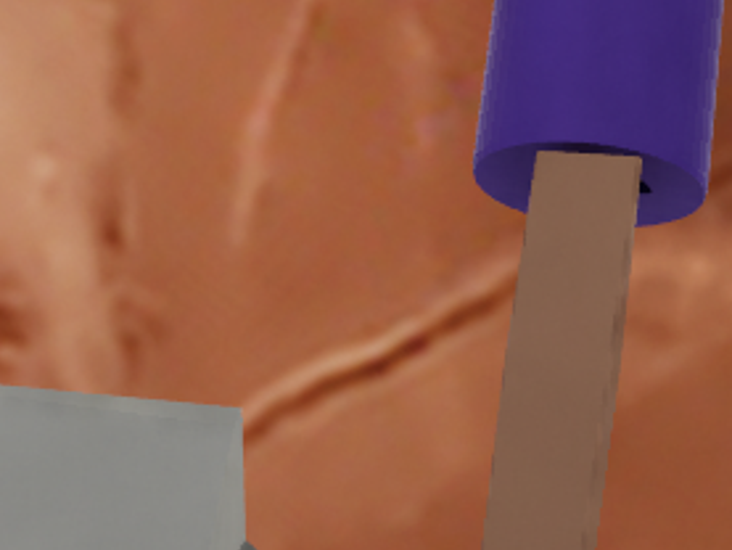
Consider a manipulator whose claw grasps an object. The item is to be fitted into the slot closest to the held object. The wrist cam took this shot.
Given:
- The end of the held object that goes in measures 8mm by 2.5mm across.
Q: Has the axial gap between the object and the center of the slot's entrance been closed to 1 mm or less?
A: yes
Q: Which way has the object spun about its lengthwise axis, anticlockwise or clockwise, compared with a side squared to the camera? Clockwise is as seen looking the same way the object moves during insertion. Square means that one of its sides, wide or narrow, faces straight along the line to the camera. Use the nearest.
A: anticlockwise
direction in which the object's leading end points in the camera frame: [0.12, -0.97, 0.20]
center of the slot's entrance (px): [589, 186]
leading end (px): [589, 154]
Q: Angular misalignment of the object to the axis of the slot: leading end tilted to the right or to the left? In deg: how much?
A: 1° right
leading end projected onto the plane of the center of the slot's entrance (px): [590, 145]
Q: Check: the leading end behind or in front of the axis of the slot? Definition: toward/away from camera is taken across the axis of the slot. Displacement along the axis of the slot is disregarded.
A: in front
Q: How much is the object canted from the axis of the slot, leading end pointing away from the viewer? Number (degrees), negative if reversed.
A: -10
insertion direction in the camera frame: [0.09, -0.93, 0.37]
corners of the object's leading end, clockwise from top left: [535, 150], [640, 156], [643, 159], [539, 152]
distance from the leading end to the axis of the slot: 8 mm
